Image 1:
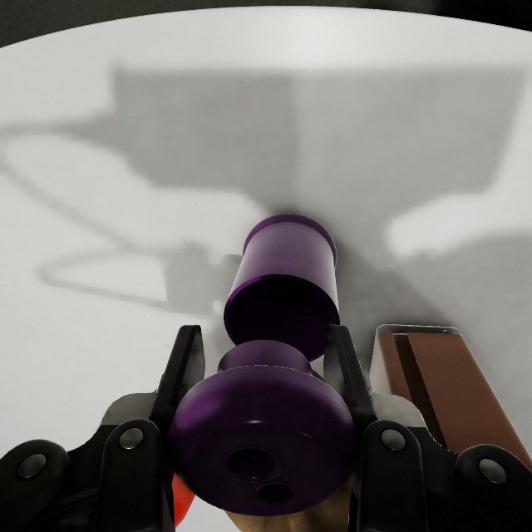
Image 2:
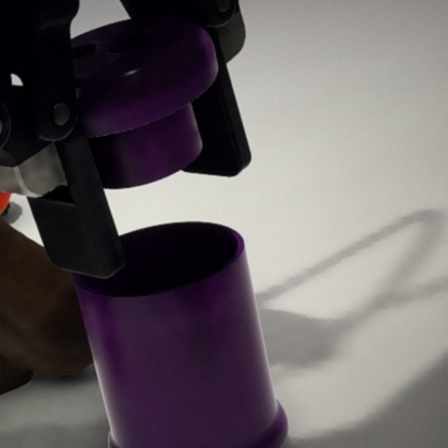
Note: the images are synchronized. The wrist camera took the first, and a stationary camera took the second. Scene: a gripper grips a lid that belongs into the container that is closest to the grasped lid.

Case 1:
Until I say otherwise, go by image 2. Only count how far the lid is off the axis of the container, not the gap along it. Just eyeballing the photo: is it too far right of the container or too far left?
It's too far right.

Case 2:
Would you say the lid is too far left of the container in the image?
No

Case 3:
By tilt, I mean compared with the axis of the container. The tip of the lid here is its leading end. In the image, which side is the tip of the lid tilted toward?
Right

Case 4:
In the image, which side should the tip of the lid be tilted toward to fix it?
Left

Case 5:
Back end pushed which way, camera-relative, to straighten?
Away from the camera.

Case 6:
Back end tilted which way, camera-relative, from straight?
Toward the camera.

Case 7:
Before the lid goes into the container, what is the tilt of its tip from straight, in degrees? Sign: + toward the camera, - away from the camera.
-4.3°

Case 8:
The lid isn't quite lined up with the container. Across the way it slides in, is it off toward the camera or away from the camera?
away

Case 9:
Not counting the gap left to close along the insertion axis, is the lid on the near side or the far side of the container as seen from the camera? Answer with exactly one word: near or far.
far
